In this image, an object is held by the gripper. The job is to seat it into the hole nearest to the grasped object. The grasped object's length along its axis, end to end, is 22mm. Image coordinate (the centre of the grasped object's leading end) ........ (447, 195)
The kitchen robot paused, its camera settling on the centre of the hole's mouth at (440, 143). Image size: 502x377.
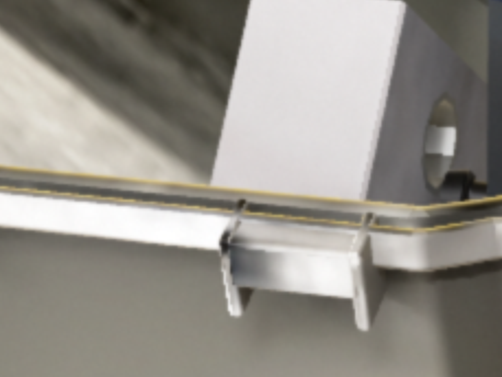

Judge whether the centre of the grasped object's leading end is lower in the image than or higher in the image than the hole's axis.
Lower
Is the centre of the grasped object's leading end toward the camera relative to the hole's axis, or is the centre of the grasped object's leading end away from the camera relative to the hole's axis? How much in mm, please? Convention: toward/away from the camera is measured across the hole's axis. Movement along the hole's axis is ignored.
2 mm away
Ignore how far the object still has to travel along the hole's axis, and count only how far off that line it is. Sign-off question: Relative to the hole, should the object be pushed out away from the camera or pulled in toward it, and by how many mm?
In toward the camera, 2 mm
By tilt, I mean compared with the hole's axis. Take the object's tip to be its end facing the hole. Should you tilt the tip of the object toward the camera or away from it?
away
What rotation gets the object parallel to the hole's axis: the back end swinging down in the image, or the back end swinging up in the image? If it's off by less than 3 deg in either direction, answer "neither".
neither
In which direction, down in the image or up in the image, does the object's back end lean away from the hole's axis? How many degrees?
1.3 deg up
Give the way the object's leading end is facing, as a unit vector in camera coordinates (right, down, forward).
[-0.95, -0.09, 0.29]
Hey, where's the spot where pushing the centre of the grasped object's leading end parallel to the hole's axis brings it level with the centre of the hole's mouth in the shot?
(438, 194)
